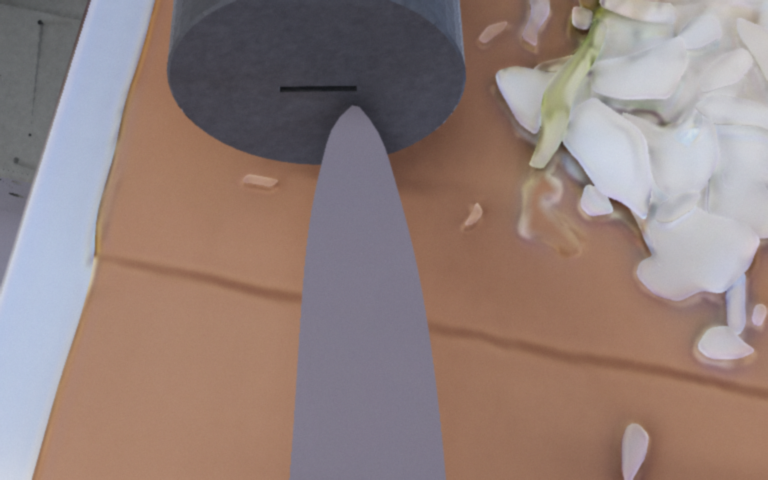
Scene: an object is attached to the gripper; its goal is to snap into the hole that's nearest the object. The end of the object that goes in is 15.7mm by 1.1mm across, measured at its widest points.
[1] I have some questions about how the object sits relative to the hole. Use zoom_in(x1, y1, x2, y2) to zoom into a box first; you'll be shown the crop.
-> zoom_in(220, 50, 500, 330)
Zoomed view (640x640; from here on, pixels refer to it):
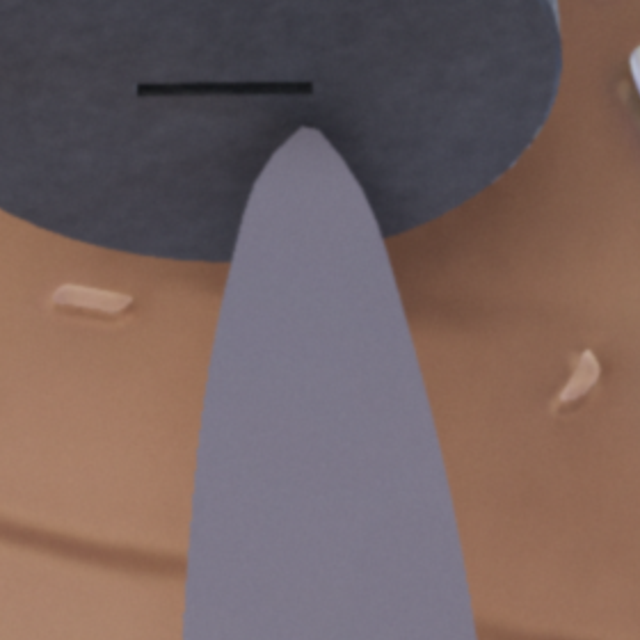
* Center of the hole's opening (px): (224, 88)
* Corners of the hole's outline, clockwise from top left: (135, 83), (312, 81), (312, 93), (137, 95)
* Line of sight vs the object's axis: 34°
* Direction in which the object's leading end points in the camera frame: [-0.04, -0.67, 0.74]
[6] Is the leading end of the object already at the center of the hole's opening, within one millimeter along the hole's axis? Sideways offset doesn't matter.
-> Yes
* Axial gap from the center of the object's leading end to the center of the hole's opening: 0.5 mm
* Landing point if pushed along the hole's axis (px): (307, 126)
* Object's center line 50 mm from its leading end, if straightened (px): (316, 611)
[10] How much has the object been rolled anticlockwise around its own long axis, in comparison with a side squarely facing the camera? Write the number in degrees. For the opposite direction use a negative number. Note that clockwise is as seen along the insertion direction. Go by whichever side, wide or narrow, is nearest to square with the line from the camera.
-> -2
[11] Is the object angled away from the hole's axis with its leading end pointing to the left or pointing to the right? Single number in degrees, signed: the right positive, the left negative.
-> 0
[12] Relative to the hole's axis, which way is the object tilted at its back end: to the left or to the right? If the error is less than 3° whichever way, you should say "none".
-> none
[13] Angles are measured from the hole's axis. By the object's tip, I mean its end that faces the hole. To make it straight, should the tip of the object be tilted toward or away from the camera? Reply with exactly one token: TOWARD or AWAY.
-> TOWARD
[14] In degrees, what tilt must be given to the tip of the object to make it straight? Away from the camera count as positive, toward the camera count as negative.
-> -21°
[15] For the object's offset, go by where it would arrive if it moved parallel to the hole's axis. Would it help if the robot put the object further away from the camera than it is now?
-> No
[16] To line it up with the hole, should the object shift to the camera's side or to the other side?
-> the camera's side
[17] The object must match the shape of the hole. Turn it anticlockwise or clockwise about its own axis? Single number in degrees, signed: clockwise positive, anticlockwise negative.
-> -1
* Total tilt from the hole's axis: 21°
